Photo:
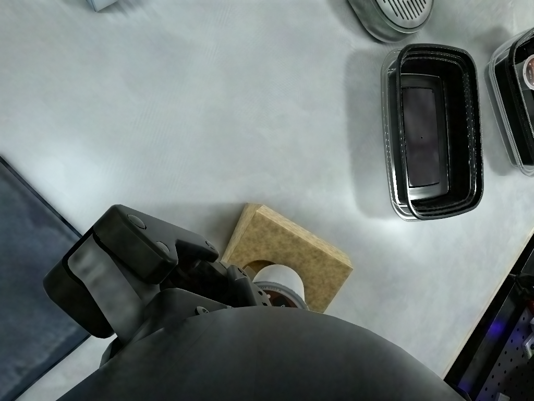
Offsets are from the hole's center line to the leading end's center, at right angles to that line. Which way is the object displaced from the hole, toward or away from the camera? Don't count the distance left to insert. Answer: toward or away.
toward
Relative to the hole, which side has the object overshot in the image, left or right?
Right
